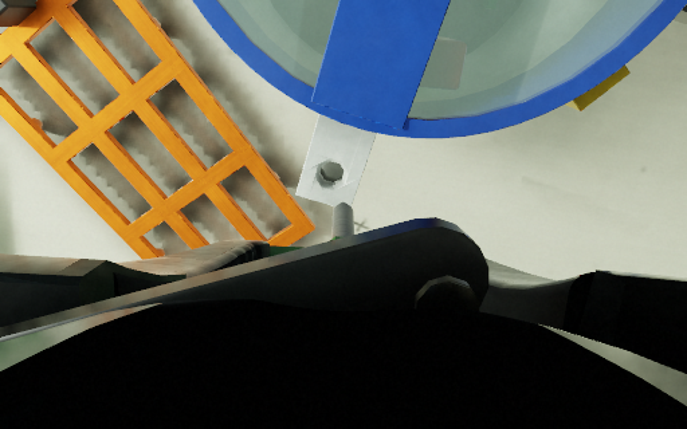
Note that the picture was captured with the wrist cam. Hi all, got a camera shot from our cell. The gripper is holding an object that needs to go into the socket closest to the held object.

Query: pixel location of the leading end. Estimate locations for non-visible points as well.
(343, 204)
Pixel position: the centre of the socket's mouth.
(332, 174)
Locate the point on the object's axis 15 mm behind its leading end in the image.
(343, 230)
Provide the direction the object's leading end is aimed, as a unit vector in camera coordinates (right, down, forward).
[0.00, -0.48, 0.88]
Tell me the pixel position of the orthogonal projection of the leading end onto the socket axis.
(331, 183)
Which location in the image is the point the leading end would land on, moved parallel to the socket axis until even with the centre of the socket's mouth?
(343, 194)
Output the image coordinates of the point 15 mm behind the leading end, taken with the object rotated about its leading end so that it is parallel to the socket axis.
(343, 226)
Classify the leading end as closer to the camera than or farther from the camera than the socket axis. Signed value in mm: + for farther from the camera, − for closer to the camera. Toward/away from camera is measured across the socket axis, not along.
+7
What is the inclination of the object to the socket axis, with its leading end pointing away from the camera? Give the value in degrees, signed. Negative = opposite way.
-4.7
